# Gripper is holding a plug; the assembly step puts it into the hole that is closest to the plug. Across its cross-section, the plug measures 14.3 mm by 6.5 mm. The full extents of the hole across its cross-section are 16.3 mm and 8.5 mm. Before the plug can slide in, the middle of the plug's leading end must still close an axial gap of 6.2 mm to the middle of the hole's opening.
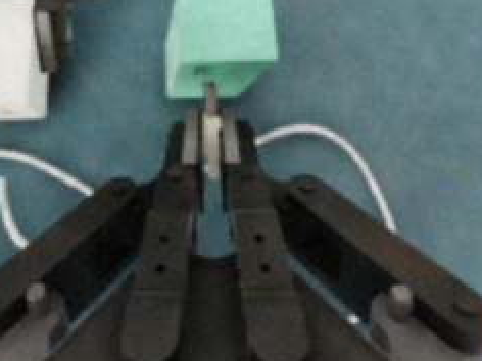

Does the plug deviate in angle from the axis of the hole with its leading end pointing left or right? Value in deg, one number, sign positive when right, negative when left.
+1

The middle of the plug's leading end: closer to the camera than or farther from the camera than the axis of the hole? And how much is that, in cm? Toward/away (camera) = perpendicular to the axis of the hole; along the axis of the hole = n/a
Hard to tell from this view: somewhere between 0.60 cm closer and 0.90 cm farther. A closer look or another angle would help.

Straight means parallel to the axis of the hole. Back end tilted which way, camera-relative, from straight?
Away from the camera.

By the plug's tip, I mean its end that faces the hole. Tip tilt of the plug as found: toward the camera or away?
As found, the tip is tilted 20° toward the camera.

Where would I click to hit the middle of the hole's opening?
(204, 70)

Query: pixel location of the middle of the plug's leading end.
(209, 84)

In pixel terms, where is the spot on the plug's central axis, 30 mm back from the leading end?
(212, 159)

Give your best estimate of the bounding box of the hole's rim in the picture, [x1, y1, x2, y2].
[191, 65, 218, 75]

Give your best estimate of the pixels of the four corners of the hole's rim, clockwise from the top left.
(196, 65), (218, 65), (211, 74), (191, 75)

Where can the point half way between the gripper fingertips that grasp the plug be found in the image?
(211, 137)

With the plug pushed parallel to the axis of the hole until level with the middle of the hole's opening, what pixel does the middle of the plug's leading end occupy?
(208, 68)

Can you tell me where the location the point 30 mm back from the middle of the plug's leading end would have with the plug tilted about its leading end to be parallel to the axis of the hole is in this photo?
(214, 163)
